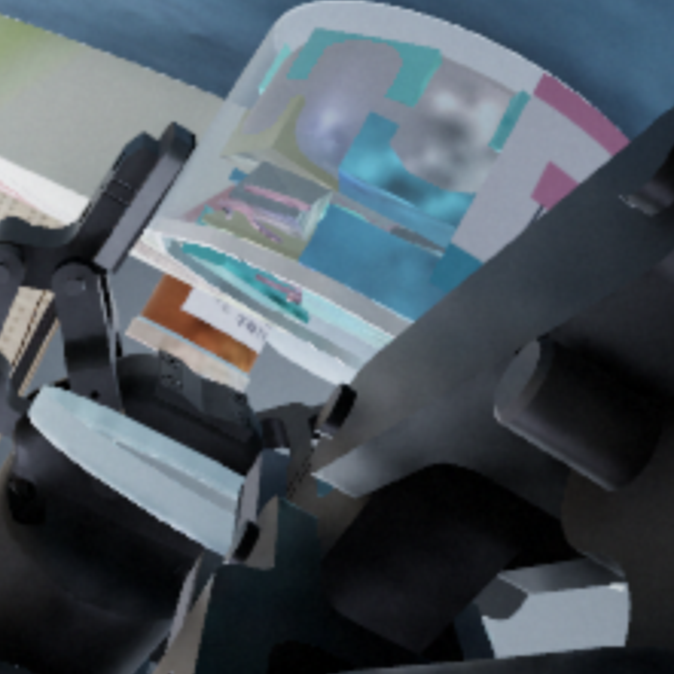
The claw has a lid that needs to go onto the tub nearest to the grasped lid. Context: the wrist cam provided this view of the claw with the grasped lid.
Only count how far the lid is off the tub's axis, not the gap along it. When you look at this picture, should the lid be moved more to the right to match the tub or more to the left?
left
